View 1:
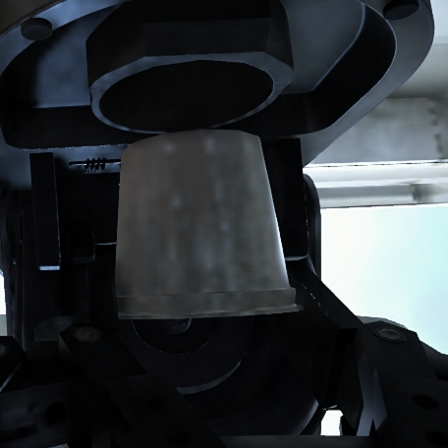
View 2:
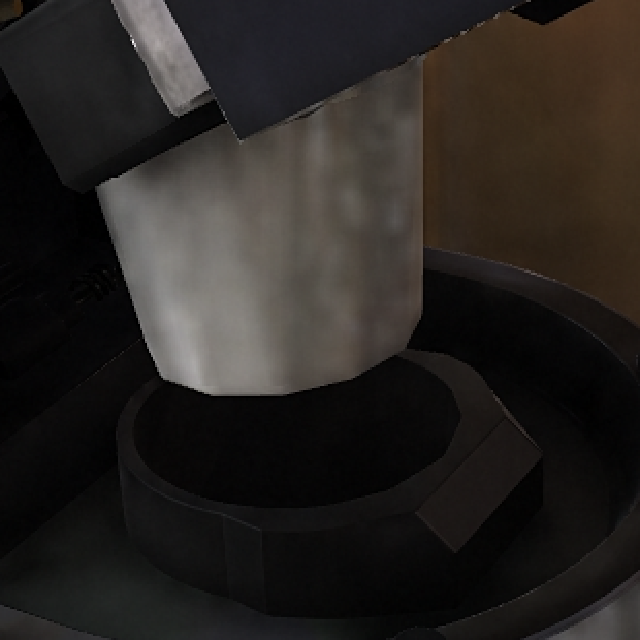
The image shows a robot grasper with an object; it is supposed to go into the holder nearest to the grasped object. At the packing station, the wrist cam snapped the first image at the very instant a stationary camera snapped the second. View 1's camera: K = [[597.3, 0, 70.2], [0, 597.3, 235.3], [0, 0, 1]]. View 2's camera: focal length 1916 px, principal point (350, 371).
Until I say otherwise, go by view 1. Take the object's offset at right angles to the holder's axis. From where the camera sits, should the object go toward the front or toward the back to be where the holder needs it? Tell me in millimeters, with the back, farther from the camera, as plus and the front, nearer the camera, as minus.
-0.9 mm

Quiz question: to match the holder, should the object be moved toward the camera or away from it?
Toward it

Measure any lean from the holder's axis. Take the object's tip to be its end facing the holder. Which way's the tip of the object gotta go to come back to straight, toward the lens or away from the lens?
Away

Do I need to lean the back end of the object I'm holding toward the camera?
Yes.

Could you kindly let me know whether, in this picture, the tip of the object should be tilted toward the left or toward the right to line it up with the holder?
The tip should be tilted toward the left.

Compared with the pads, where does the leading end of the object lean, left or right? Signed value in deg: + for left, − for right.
+3

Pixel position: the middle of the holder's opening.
(184, 98)

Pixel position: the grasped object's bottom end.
(190, 146)

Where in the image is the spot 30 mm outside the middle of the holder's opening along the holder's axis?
(195, 205)

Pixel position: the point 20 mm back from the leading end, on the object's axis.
(195, 220)

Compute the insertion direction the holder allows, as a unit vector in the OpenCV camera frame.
[-0.06, -0.98, 0.20]

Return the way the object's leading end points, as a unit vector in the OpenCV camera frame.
[-0.05, -0.99, 0.09]

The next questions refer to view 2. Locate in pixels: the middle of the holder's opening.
(297, 421)

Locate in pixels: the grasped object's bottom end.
(285, 338)

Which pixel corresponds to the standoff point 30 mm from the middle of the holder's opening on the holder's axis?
(286, 228)

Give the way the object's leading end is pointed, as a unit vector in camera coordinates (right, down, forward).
[0.13, 0.89, 0.44]

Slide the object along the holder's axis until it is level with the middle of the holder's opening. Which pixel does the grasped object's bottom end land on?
(290, 421)

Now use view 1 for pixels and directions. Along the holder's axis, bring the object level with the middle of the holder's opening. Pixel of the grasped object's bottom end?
(185, 100)
